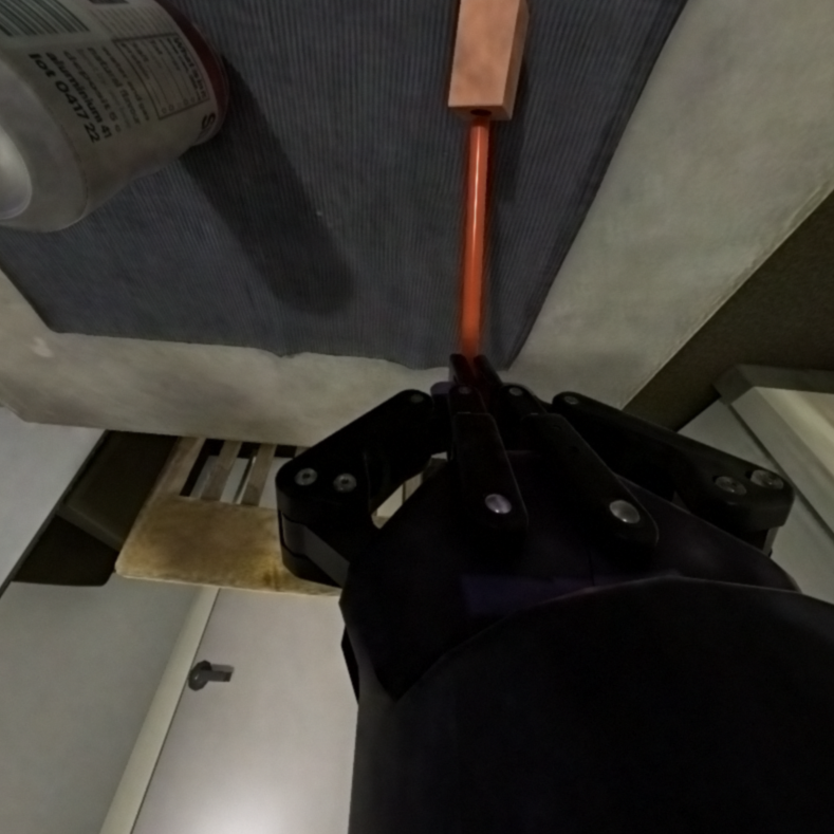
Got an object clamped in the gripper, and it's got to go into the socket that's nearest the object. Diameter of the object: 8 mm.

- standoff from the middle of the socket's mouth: 1.3 mm
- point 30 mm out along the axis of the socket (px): [469, 186]
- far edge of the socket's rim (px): [480, 115]
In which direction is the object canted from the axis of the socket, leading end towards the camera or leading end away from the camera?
away
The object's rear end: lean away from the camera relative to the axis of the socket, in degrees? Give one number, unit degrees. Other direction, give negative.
-10
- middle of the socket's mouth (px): [480, 112]
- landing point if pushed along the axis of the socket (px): [480, 117]
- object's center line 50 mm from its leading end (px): [474, 232]
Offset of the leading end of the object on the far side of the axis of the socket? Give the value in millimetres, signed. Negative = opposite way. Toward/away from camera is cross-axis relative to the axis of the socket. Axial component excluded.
7.3
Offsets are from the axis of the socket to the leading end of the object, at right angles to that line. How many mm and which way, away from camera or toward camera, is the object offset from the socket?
7.3 mm away from the camera.
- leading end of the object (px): [480, 120]
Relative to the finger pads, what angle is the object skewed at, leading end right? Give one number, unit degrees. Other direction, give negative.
0
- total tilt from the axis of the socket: 12°
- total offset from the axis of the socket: 7.3 mm
